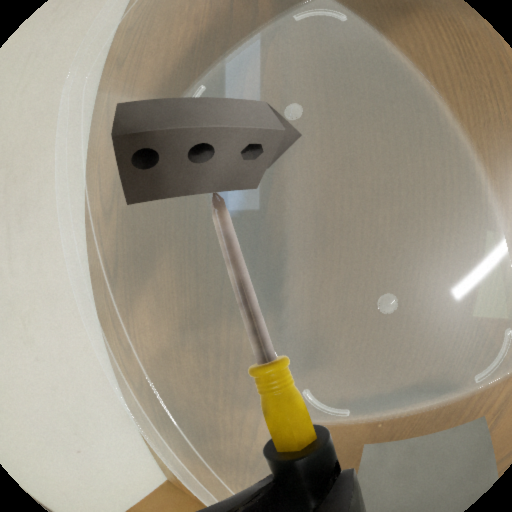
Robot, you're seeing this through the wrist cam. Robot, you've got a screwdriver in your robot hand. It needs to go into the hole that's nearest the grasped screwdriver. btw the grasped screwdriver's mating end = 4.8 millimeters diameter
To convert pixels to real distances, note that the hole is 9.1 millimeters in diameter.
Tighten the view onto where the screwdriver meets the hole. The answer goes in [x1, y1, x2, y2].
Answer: [140, 100, 320, 280]
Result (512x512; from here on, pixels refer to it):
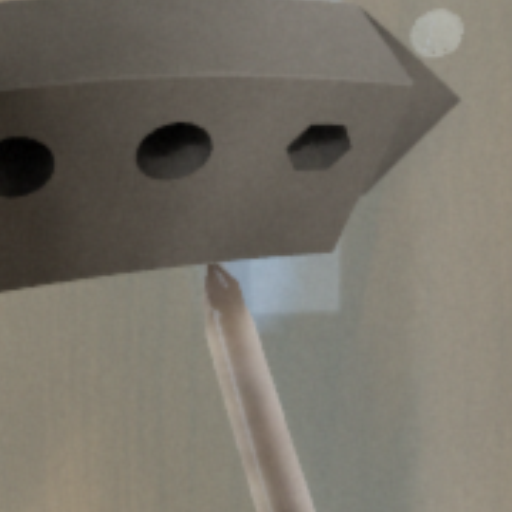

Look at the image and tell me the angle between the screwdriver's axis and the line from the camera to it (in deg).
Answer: 54°

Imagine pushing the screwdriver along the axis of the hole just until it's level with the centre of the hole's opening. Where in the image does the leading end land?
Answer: (180, 160)

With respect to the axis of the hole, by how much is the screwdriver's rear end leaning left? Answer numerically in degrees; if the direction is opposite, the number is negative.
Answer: 1

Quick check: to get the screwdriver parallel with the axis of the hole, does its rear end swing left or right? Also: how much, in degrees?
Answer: Right, 1°

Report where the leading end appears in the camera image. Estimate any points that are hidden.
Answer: (211, 265)

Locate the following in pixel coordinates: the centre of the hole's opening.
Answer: (174, 152)

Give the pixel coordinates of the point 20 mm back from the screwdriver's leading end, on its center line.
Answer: (263, 438)

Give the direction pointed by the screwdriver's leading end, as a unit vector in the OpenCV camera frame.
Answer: [-0.31, -0.90, 0.31]

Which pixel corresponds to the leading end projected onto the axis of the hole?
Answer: (205, 258)

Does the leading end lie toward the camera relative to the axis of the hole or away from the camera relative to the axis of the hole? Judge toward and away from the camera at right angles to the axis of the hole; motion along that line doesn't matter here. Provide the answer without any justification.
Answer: Away

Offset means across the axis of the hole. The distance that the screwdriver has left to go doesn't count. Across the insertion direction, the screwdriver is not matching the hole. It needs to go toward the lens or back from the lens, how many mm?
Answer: Toward the lens, 1.5 mm.

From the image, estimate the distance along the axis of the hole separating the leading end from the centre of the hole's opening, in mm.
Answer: 16.7 mm

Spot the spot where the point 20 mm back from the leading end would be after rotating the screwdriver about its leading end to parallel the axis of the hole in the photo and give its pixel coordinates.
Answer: (265, 437)
